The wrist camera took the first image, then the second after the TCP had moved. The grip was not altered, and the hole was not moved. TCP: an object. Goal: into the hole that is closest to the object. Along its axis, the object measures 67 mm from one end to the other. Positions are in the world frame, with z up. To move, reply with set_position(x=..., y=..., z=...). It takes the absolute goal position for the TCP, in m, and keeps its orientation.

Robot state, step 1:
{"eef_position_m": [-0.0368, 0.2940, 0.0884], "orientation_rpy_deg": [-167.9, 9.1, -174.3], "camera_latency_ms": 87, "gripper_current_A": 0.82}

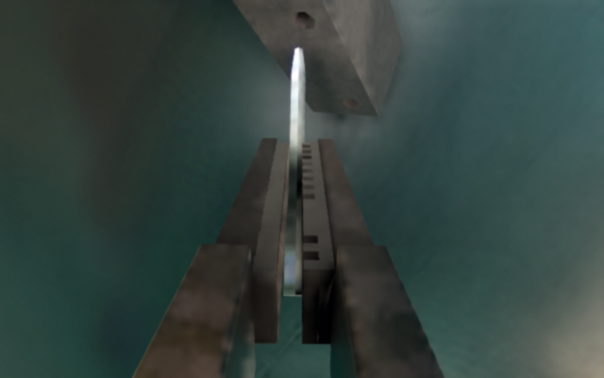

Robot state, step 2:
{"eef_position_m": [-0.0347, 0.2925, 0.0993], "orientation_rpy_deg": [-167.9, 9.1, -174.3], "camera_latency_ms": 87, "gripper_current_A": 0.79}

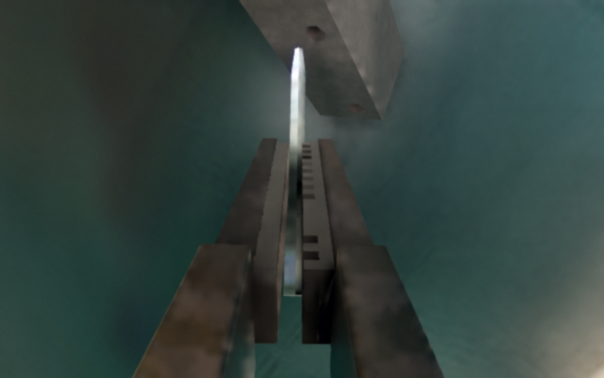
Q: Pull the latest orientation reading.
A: [-167.9, 9.1, -174.3]
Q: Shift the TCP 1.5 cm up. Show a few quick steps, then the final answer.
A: Now at [-0.0347, 0.2925, 0.0993]
Move by [0.0000, 0.0000, 0.0150]
x: -0.0347 + 0.0000 = -0.0347
y: 0.2925 + 0.0000 = 0.2925
z: 0.0993 + 0.0150 = 0.1143
So: set_position(x=-0.0347, y=0.2925, z=0.1143)
